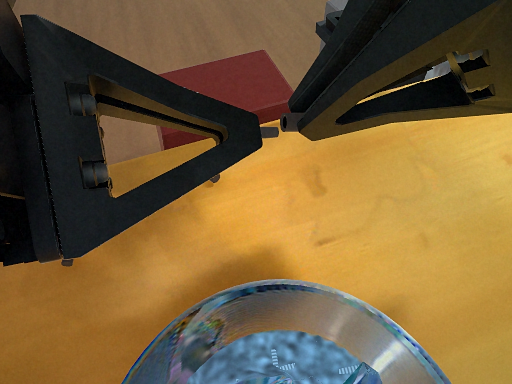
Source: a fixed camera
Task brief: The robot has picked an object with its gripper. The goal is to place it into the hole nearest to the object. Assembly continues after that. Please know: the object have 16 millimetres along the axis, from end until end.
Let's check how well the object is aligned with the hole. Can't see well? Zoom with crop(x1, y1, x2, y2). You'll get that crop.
crop(230, 80, 330, 180)
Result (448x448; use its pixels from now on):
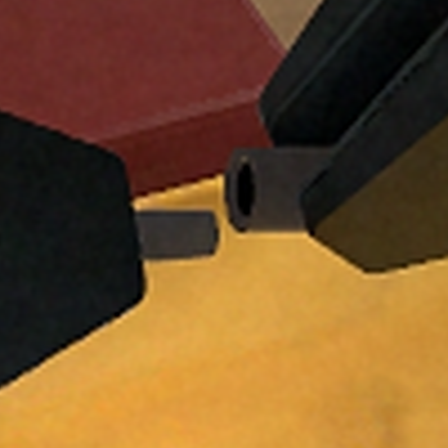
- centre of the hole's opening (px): (240, 190)
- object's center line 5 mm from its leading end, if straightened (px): (162, 234)
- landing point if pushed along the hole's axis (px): (246, 232)
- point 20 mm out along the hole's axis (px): (46, 192)
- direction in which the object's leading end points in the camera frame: [0.95, -0.09, 0.31]
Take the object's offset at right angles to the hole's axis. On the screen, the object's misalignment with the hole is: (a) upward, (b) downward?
(b) downward
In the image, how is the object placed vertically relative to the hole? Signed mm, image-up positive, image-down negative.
-4 mm
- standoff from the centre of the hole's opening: 4 mm
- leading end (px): (210, 233)
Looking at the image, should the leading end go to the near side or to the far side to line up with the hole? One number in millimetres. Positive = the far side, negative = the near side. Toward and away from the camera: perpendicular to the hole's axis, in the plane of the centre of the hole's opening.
1
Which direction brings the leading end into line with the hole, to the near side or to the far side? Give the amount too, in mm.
1 mm to the far side
